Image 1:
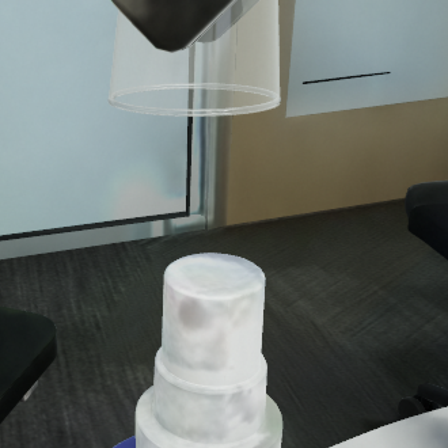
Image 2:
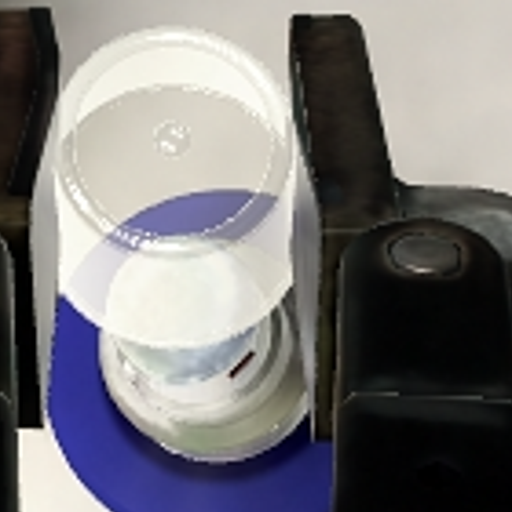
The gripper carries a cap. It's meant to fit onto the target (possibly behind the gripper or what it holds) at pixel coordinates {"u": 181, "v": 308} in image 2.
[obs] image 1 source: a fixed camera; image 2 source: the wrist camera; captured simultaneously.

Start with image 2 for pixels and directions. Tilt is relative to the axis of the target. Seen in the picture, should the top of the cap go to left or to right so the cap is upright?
left
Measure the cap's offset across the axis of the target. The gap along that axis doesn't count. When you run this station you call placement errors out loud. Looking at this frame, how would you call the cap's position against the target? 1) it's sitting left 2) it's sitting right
2
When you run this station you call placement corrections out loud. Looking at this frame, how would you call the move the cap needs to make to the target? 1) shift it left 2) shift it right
1
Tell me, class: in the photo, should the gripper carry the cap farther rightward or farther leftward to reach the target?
It should carry it farther leftward.
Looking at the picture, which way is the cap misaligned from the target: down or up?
Up
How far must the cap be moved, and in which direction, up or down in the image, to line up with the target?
5.0 mm down
